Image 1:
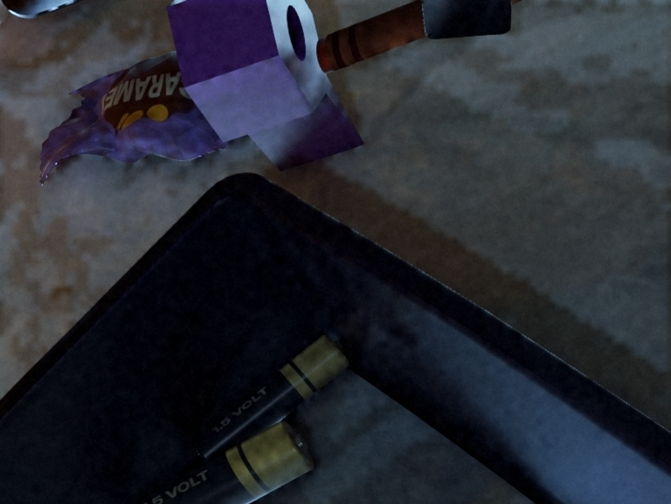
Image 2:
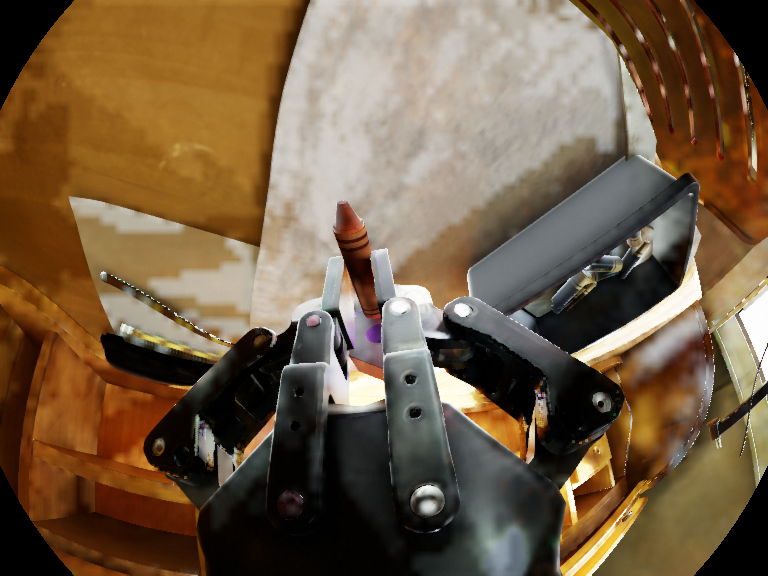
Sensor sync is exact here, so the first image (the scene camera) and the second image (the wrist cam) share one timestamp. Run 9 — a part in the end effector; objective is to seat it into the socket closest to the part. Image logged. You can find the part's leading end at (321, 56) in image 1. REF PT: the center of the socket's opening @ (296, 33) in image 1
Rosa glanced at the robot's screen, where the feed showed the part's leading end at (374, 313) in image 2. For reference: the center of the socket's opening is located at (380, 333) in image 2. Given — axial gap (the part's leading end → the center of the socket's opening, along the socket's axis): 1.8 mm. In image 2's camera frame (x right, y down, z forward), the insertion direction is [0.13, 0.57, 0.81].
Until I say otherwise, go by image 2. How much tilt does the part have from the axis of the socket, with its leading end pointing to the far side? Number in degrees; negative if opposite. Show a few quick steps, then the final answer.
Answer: Leading end at (374, 313)
50 mm back along its center line: (359, 261)
If it were straight, that would be at (357, 256)
The difference has a component of 5.3 px to the near side
At about 1.67 px/mm, that's 5.3 / 1.67 = 3.2 mm
Its tail end leans asin(3.2 / 50) = 4° that way, so its leading end points to the far side
Answer: +4
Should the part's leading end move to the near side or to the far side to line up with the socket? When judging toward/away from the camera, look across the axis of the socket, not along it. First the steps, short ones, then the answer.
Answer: Image 2: leading end at (374, 313), socket at (380, 333)
Image 1: leading end at (321, 56), socket at (296, 33)
Let g be the gap along the axis, d the offset away from image 2's camera, and s the offset to the right in image 2
s ≈ 0.1 mm
In image 2 it looks 11.8 mm out along the axis: 0.46 g + 0.89 d = 11.8
In image 1 it looks 4.3 mm out along the axis: 0.96 g + 0.21 d - 0.18 s = 4.3
Solving: g = 1.8 mm, d = 12.3 mm
Answer: near side
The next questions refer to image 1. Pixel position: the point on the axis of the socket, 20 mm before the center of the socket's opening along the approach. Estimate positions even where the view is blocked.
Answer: (366, 8)
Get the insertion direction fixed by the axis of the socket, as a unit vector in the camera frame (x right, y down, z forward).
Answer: [-0.92, 0.27, 0.29]
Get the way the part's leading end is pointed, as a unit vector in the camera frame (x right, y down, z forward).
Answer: [-0.89, 0.30, 0.35]
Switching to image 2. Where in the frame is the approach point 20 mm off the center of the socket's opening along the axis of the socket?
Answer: (375, 315)
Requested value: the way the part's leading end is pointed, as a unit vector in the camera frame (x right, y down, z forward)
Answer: [0.11, 0.53, 0.84]
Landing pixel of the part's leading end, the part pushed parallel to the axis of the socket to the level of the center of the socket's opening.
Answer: (375, 315)
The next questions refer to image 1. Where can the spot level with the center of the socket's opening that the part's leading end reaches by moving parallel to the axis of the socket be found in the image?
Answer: (315, 58)
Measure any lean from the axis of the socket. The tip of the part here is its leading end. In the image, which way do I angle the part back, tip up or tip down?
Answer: Tip up
